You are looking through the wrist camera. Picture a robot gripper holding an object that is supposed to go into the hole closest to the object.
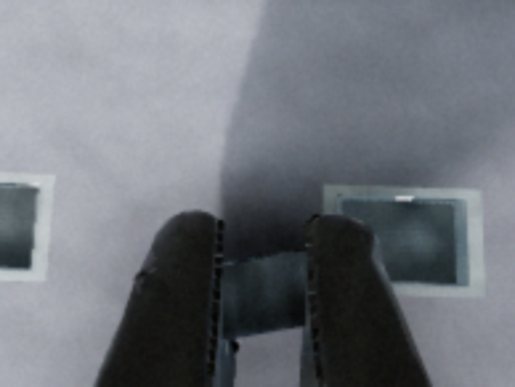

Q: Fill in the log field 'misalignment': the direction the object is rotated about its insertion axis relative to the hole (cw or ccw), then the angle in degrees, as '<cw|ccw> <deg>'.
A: ccw 11
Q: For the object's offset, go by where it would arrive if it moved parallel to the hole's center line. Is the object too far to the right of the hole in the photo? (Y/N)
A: N
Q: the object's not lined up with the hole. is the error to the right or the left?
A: to the left
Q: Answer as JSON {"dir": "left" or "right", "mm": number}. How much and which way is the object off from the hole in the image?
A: {"dir": "left", "mm": 12.4}
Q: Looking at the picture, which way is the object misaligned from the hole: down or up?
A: Down
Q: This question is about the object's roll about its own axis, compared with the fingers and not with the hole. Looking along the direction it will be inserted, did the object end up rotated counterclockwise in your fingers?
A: Yes
